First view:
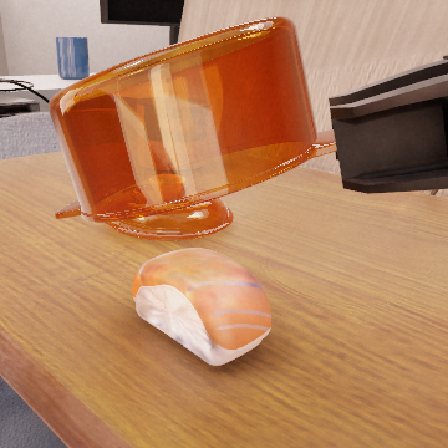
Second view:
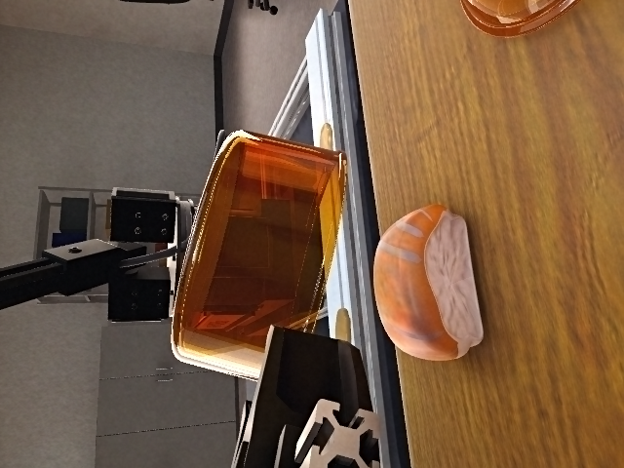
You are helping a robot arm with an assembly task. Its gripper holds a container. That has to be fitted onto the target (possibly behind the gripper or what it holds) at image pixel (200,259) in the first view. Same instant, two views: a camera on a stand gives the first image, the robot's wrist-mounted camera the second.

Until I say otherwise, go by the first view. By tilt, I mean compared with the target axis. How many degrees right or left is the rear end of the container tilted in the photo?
18.2° left.
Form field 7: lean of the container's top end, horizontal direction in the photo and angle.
Left, 18.2°
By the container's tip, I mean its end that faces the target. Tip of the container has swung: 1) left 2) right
2
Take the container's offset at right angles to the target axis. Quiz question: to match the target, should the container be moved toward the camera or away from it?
Toward it
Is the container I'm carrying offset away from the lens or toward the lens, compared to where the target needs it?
It's offset away from the lens.
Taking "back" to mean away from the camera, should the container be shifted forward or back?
forward
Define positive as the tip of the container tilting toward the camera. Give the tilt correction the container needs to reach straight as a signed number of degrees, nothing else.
-5.0
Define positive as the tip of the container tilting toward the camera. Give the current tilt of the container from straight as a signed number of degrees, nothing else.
5.0
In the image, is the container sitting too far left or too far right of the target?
Left
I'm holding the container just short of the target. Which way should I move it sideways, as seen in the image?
Right.
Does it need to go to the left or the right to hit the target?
right
